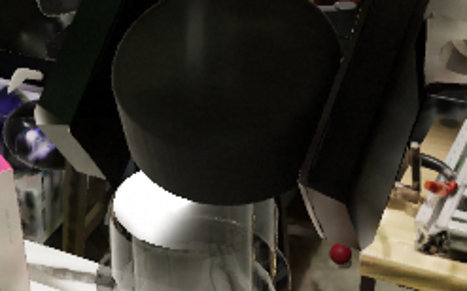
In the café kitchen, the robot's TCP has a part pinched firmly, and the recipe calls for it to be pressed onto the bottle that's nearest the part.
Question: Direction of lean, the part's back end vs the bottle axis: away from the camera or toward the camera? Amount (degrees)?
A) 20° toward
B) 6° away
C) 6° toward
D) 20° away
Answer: A
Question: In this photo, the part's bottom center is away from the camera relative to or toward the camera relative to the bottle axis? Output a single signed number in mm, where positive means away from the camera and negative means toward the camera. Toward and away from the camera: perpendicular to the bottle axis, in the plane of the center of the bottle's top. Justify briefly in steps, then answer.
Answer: Bottom at (235, 117), bottle at (192, 200)
Gap along the axis ≈ 13.9 mm
Pushed straight on, it lands at (234, 202)
Its miss has a component of 2.6 px toward the camera
Scale that way ≈ 3.83 px/mm
Offset = 2.6 / 3.83 = 0.7 mm
=> -0.7
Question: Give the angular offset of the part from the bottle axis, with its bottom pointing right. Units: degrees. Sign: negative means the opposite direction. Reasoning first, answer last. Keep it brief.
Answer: Bottom at (235, 117)
10 mm back along its center line: (226, 67)
If it were straight, that would be at (235, 51)
The difference has a component of 9.5 px left
At about 7.64 px/mm, that's 9.5 / 7.64 = 1.2 mm
Its back end leans asin(1.2 / 10) = 7° that way, so its bottom points right
=> 7
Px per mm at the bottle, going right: 6.9
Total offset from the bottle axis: 6.1 mm
